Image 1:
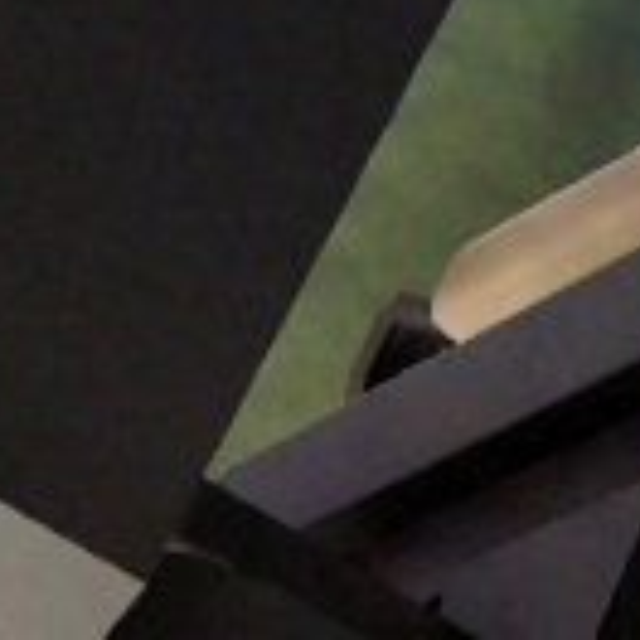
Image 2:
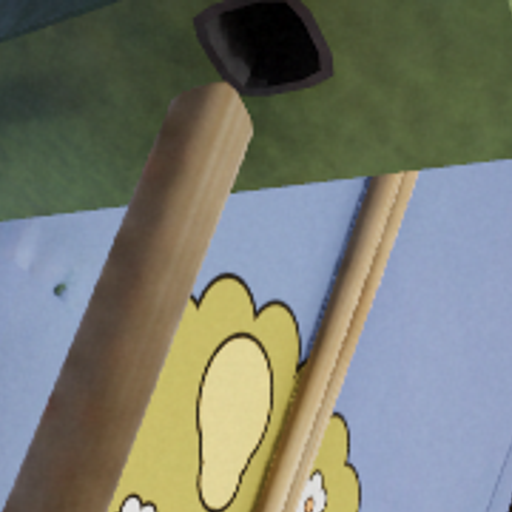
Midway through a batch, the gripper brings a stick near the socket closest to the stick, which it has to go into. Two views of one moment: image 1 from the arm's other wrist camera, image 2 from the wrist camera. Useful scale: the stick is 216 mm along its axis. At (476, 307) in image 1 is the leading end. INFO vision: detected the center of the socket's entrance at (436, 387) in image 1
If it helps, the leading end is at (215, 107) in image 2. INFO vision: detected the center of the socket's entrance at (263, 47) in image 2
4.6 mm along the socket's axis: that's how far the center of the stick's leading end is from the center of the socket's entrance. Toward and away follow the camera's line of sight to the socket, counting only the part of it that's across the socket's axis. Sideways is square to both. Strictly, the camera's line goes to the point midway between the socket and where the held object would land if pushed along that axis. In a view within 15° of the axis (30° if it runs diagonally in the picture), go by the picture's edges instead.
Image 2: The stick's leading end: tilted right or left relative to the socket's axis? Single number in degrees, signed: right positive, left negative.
0
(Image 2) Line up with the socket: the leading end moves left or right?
right
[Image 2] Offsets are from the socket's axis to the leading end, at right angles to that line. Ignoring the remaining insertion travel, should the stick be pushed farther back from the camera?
No.
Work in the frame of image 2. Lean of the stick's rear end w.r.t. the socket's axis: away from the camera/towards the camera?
towards
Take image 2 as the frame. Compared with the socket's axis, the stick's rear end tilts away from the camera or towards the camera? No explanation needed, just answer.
towards
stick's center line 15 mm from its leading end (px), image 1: (600, 241)
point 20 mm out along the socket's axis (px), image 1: (589, 270)
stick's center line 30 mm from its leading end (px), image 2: (100, 398)
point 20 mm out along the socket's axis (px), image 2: (182, 249)
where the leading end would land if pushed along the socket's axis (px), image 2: (233, 64)
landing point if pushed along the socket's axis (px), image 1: (443, 333)
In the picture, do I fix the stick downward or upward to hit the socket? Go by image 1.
Fix it downward in the picture.
